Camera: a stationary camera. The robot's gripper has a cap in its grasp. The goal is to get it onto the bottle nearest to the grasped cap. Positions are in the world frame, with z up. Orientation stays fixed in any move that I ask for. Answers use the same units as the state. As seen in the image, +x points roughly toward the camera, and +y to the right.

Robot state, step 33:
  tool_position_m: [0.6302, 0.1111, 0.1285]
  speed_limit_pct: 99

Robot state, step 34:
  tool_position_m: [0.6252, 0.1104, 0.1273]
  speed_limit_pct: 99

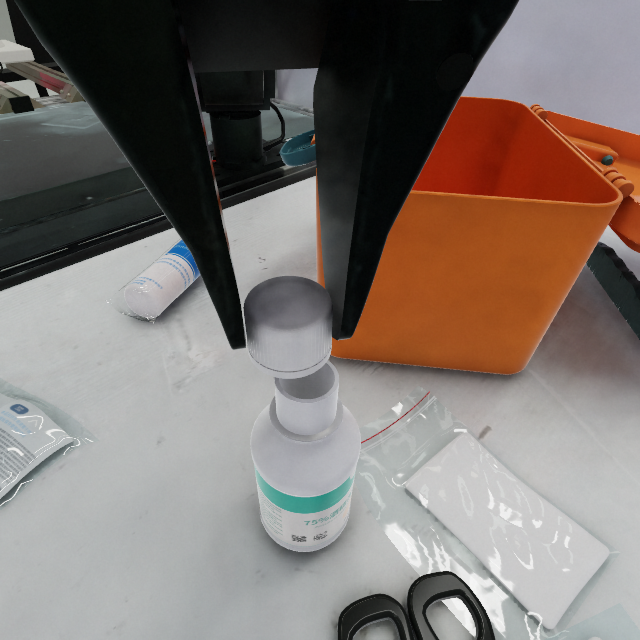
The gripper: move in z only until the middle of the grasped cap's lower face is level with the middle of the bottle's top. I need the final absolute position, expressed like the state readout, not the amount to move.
[0.6252, 0.1104, 0.1149]
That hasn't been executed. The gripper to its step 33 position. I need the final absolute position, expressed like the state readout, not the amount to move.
[0.6302, 0.1111, 0.1285]
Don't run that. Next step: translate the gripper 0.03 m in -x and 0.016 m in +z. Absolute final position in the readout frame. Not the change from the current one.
[0.5952, 0.1104, 0.1433]
